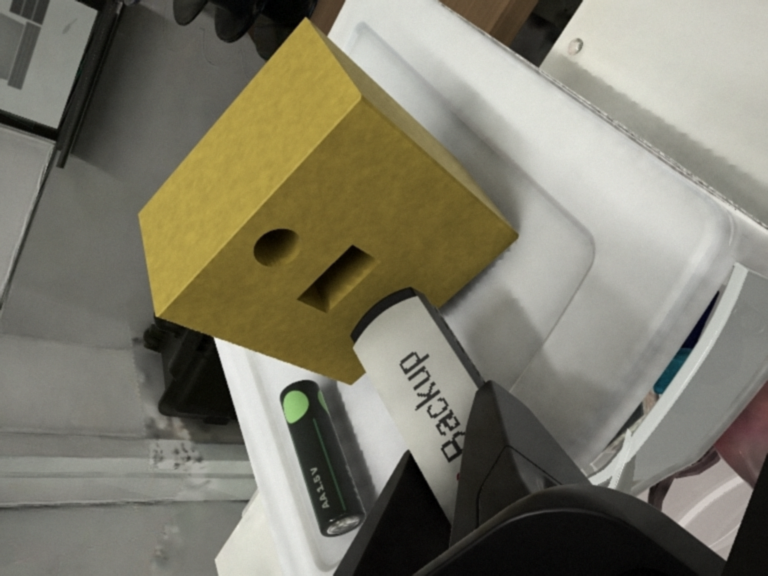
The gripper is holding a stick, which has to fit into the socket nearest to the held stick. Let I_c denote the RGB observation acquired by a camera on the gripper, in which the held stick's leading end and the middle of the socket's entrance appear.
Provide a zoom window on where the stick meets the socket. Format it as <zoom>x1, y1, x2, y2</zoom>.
<zoom>280, 180, 620, 520</zoom>
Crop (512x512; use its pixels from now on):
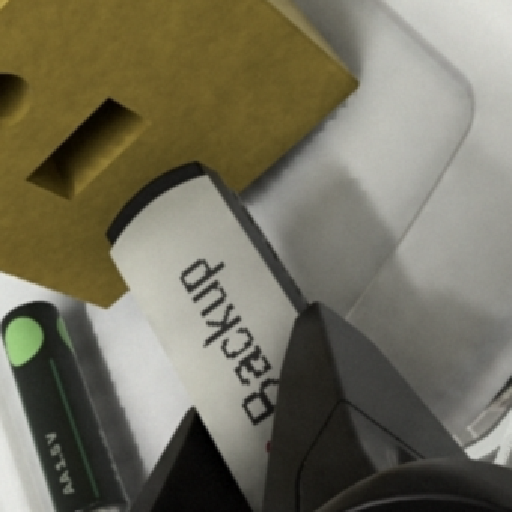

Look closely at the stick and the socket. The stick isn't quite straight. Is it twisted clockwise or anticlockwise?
clockwise

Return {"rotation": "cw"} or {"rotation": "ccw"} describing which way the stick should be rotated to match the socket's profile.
{"rotation": "ccw"}

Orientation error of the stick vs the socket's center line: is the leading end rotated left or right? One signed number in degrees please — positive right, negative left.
-4

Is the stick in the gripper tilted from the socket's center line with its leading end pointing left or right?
Left

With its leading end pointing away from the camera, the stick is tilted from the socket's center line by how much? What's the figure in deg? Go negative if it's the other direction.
-12

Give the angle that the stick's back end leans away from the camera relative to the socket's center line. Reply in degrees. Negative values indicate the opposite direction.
12

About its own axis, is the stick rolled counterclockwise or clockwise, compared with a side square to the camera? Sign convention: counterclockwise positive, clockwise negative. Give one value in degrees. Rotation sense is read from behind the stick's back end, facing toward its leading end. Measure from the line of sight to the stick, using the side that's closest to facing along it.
17

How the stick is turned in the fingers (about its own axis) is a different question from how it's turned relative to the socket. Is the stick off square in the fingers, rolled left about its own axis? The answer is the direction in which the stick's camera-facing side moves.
No

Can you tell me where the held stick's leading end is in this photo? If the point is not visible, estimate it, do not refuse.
(155, 191)

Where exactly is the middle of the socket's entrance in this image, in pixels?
(88, 151)

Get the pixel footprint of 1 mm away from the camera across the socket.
4.2

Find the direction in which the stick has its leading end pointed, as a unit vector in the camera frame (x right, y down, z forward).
[-0.47, -0.75, 0.47]

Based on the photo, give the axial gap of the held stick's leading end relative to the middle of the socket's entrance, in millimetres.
13.7

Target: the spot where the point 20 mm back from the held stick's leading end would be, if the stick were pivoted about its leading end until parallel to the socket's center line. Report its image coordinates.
(207, 292)

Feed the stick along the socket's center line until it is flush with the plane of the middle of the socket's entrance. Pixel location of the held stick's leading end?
(124, 132)
